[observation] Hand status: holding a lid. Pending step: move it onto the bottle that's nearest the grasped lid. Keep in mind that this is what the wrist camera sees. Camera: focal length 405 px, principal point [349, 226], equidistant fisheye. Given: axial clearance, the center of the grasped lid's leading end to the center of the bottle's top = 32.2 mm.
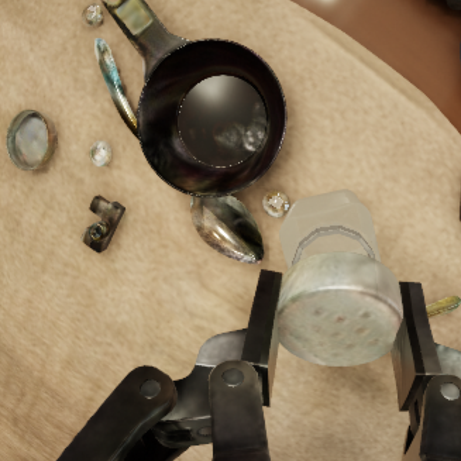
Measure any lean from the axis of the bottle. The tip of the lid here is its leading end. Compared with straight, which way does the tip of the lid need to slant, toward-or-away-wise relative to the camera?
Away from the camera
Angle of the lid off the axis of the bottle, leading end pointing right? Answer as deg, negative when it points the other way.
+6
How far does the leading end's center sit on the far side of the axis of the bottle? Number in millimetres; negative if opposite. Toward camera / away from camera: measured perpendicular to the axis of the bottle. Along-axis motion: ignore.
-1.6
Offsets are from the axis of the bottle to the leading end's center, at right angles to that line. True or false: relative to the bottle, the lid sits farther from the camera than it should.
False
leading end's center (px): [338, 295]
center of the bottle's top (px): [334, 271]
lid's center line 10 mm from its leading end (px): [338, 318]
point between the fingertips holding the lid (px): [339, 293]
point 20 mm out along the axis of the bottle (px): [337, 287]
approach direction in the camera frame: [-0.08, -0.19, 0.98]
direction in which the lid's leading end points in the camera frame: [-0.02, -0.59, 0.80]
